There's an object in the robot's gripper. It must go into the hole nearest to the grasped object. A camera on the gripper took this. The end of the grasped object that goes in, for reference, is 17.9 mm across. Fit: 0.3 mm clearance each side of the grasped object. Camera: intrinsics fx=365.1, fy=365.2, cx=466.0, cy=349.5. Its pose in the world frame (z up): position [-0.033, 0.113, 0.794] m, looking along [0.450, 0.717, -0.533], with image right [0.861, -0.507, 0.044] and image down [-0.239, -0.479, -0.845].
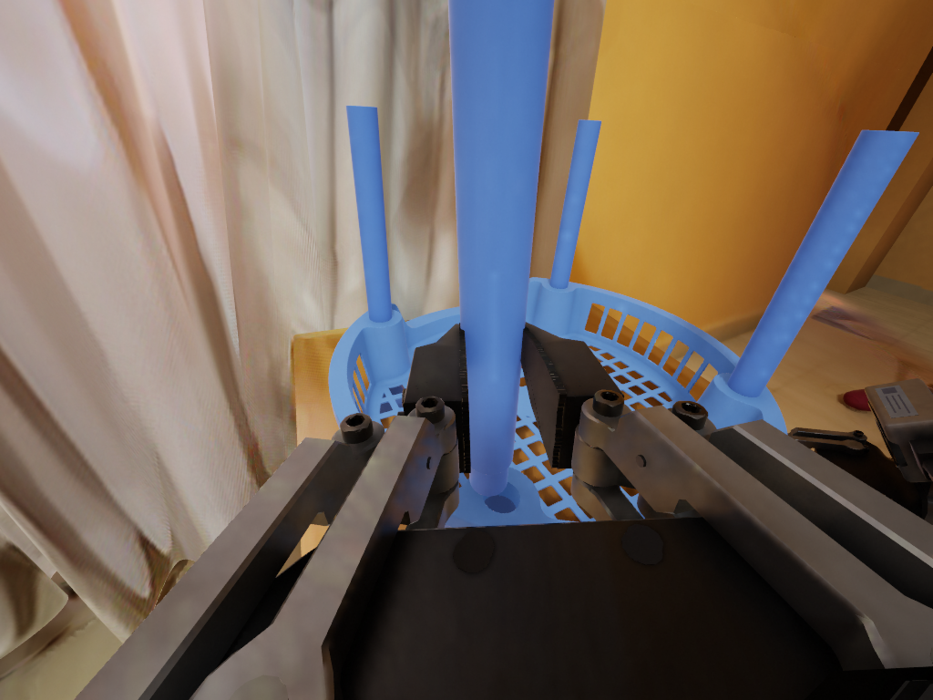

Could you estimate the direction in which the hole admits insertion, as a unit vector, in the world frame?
[0.00, 0.00, -1.00]
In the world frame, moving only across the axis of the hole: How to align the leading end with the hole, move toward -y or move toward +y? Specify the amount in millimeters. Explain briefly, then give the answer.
Move to the right ≈ 7.2 mm, along [0.76, -0.65, 0.00]
Move away from the viewer ≈ 3.5 mm, along [0.65, 0.76, 0.00]
y: 7.2 × -0.65 + 3.5 × 0.76 = -2.0 mm
Answer: 2.0 mm -y
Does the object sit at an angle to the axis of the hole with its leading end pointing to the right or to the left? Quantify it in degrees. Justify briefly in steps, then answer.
Leading end at (488, 480)
50 mm back along its center line: (490, 406)
If it were straight, that would be at (498, 399)
The difference has a component of 6.2 px to the left
At about 2.52 px/mm, that's 6.2 / 2.52 = 2.5 mm
Its upper end leans asin(2.5 / 50) = 3° that way, so its leading end points to the right
Answer: 3° right
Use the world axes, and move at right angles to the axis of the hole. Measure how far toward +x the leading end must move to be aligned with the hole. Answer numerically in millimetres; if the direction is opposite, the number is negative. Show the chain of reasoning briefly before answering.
Move to the right ≈ 7.2 mm, along [0.76, -0.65, 0.00]
Move away from the viewer ≈ 3.5 mm, along [0.65, 0.76, 0.00]
x: 7.2 × 0.76 + 3.5 × 0.65 = 7.7 mm
Answer: 7.7
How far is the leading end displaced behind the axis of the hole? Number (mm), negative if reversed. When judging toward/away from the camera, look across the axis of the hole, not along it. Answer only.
-3.5
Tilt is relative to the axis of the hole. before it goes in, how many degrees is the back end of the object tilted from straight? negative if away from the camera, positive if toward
+6°
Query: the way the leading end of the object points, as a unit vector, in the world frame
[0.10, 0.04, -0.99]
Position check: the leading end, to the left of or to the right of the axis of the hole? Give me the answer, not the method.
Left
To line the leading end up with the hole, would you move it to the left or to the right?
Right
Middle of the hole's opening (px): (501, 496)
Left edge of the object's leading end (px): (469, 477)
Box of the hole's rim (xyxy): [482, 480, 519, 513]
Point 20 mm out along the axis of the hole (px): (505, 469)
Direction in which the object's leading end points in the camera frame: [0.02, 0.79, 0.61]
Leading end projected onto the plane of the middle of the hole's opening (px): (486, 499)
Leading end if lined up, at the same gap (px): (504, 476)
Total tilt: 6°
